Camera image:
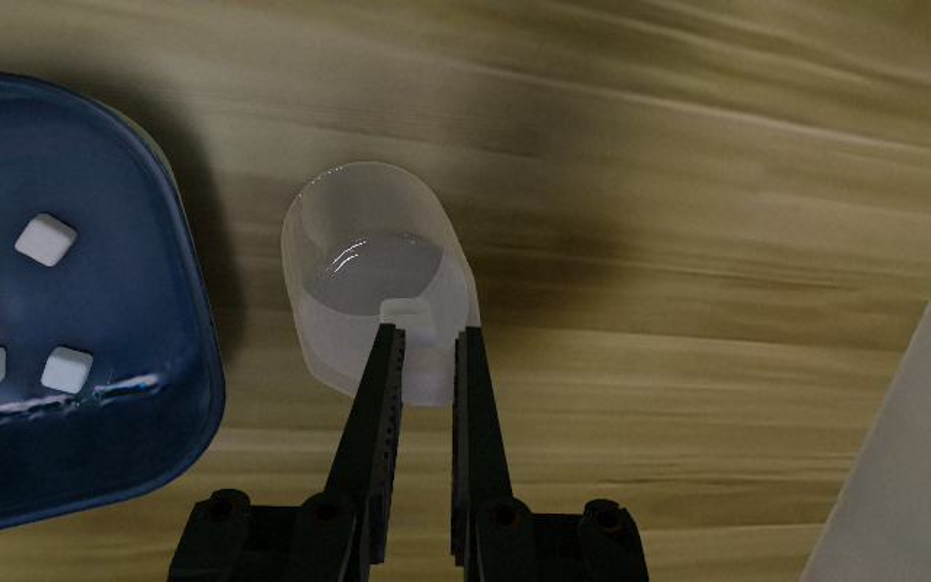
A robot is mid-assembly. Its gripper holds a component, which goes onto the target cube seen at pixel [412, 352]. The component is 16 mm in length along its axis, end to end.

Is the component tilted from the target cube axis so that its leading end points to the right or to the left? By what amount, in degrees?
12 degrees right

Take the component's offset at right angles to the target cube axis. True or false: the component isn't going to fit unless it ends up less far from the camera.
True

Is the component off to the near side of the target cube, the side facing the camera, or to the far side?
far

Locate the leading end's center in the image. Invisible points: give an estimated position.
[429, 362]

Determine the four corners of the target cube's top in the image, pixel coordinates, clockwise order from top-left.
[388, 331], [436, 329], [434, 371], [388, 375]

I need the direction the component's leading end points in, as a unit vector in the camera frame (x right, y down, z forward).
[-0.01, -0.41, 0.91]

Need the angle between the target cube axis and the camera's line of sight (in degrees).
29

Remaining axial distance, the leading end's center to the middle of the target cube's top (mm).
3 mm

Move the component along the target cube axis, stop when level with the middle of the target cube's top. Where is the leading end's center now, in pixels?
[427, 357]

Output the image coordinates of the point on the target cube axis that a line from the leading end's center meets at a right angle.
[413, 357]

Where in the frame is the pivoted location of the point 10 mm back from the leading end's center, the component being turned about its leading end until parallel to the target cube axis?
[435, 378]

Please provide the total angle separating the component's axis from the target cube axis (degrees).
13
